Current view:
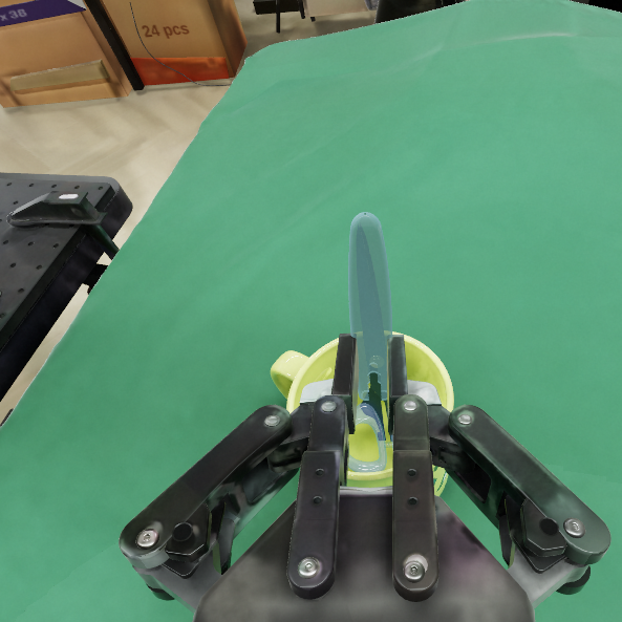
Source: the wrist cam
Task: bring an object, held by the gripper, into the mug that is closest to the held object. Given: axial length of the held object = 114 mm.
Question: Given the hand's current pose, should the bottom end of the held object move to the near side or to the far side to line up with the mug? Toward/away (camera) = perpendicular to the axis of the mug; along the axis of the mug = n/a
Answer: Far side

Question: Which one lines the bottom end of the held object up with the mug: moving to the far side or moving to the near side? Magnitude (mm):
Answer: Far side, 1.1 mm

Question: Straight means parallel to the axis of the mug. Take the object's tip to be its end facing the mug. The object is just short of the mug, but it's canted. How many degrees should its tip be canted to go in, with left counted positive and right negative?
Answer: -6°

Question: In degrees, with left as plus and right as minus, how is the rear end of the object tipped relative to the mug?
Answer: -6°

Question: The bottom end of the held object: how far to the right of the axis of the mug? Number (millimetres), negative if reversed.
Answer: +3.2

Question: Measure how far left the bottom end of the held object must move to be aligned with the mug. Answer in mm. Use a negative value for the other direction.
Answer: +3.2

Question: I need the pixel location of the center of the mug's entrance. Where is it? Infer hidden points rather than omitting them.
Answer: (368, 396)

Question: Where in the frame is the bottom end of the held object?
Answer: (375, 395)

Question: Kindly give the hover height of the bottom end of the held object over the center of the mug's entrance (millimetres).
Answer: 1.7 mm

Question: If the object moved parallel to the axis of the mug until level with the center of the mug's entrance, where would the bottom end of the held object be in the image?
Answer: (375, 397)
